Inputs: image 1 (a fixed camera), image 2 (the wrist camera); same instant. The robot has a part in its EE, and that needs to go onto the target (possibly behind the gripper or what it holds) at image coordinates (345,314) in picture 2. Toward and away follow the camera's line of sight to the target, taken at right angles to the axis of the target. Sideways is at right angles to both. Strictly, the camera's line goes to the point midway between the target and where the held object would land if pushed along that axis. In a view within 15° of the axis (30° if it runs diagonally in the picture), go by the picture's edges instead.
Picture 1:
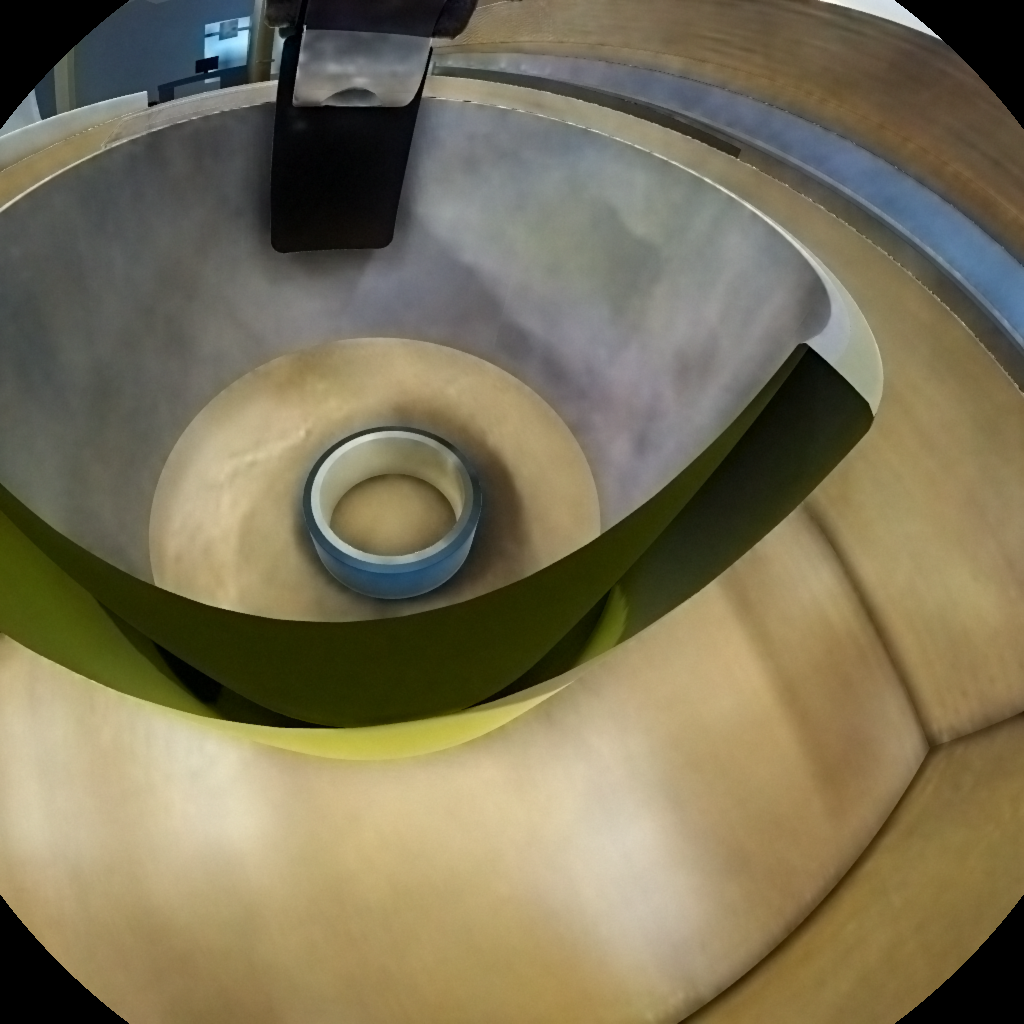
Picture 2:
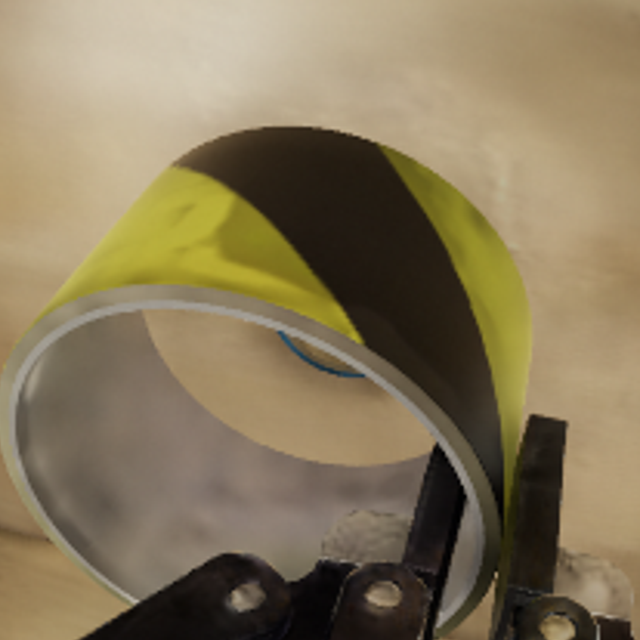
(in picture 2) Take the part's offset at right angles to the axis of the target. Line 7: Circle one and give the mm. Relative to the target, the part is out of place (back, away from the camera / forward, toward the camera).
Forward, toward the camera, 3.2 mm
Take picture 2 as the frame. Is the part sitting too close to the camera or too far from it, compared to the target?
Too close
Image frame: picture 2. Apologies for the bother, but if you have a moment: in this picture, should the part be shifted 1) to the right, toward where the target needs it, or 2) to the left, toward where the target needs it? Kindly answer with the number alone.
1
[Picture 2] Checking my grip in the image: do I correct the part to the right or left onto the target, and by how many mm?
Right, 4.8 mm
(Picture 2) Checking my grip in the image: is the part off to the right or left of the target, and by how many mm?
Left, 4.8 mm
